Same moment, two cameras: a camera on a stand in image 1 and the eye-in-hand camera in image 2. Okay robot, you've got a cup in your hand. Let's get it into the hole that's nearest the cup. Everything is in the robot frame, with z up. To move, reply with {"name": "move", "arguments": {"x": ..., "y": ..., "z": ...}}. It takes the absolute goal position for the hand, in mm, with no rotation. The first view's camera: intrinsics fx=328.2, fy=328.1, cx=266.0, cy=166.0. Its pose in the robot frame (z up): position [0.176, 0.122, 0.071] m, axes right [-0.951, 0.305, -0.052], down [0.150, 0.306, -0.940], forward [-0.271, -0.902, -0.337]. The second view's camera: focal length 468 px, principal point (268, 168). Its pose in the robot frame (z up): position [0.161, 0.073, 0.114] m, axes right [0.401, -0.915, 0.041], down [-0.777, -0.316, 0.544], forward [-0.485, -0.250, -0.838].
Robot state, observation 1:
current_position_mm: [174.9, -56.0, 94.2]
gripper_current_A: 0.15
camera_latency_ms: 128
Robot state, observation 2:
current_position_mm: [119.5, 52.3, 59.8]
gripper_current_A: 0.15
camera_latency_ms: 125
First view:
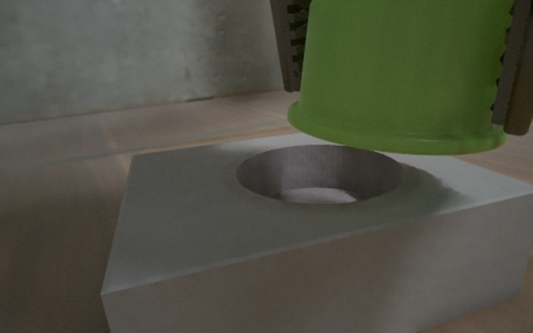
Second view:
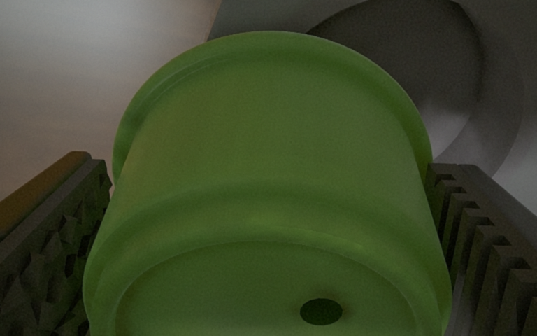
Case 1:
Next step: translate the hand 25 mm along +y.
{"name": "move", "arguments": {"x": 119.5, "y": 77.3, "z": 59.8}}

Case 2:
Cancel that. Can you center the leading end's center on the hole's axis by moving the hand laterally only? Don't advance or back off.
{"name": "move", "arguments": {"x": 127.7, "y": 30.0, "z": 59.8}}
